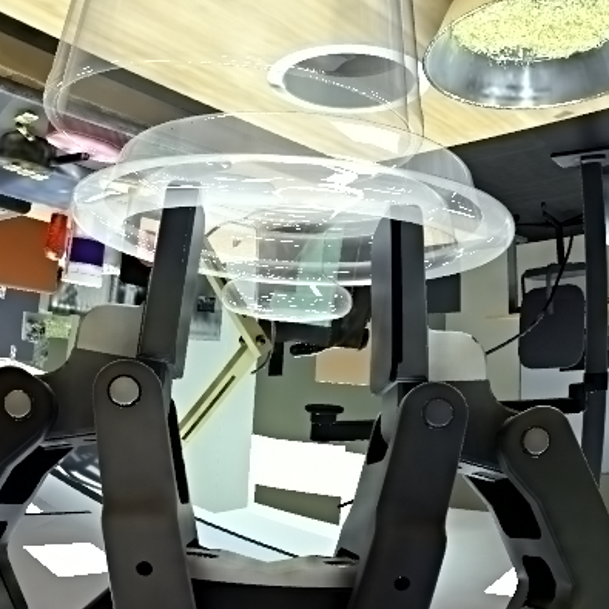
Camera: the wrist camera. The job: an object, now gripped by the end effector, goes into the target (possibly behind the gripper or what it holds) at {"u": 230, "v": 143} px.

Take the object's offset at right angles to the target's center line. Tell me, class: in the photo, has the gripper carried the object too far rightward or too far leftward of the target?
It has carried it too far rightward.
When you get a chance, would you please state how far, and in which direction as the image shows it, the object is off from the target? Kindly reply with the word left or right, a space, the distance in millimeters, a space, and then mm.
right 14.6 mm
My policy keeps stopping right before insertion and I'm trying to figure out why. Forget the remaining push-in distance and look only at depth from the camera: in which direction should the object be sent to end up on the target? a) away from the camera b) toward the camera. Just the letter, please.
a
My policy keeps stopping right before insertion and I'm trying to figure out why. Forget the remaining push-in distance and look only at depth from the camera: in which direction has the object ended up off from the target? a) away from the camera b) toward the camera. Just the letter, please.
b
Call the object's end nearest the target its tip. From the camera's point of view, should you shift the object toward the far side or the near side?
The far side
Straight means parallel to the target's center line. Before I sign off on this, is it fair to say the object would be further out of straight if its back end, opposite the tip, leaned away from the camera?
No
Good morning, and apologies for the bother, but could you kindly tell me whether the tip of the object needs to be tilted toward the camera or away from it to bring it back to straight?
Toward
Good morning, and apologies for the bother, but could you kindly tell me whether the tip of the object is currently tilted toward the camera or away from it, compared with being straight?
Away
